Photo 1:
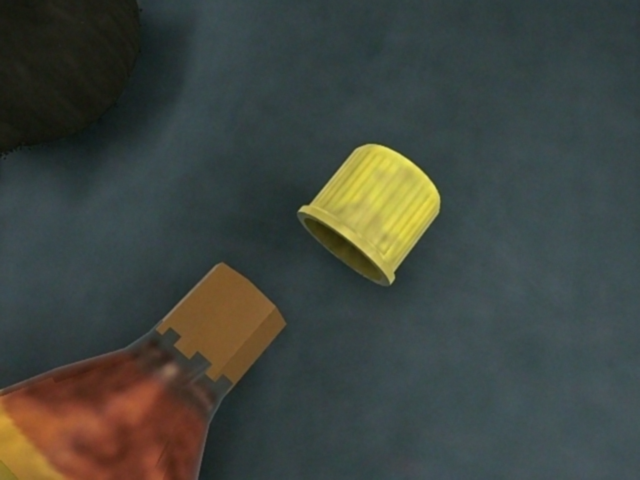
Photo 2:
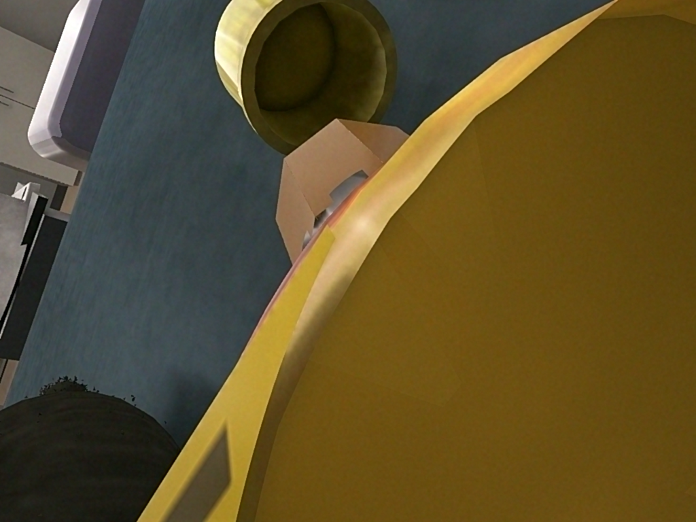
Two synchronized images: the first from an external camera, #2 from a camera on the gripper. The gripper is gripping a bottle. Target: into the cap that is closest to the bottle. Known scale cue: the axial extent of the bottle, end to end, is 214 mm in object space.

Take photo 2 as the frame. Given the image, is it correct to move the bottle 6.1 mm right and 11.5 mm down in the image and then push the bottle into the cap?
Not yet. That move goes the wrong way. Tilt the bottle's rear end 10° right and 6° down in the image, pivoting on its leading end. Shift the bottle 6.1 mm right and 11.5 mm up in the image. Then push it straight in.
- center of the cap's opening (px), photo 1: [342, 249]
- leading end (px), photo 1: [250, 293]
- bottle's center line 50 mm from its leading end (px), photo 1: [110, 447]
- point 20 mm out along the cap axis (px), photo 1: [297, 305]
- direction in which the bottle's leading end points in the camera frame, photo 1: [0.62, -0.70, 0.36]
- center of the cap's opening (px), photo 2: [323, 80]
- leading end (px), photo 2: [352, 196]
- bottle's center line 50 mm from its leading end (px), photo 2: [508, 401]
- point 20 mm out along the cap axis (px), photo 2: [370, 112]
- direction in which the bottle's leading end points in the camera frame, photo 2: [-0.26, -0.46, 0.85]
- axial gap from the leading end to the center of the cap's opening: 25.7 mm
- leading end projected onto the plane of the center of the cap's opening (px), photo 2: [297, 142]
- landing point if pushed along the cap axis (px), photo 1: [307, 224]
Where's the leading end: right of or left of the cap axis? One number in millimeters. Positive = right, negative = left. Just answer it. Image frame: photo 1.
-12.4
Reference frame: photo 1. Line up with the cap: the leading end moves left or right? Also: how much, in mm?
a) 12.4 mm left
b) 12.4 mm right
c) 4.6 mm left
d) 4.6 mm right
b
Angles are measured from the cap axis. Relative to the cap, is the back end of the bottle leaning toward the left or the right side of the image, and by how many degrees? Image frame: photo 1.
Toward the left side, 3 degrees
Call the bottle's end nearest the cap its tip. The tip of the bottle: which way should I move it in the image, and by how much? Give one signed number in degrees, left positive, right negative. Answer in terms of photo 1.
3°
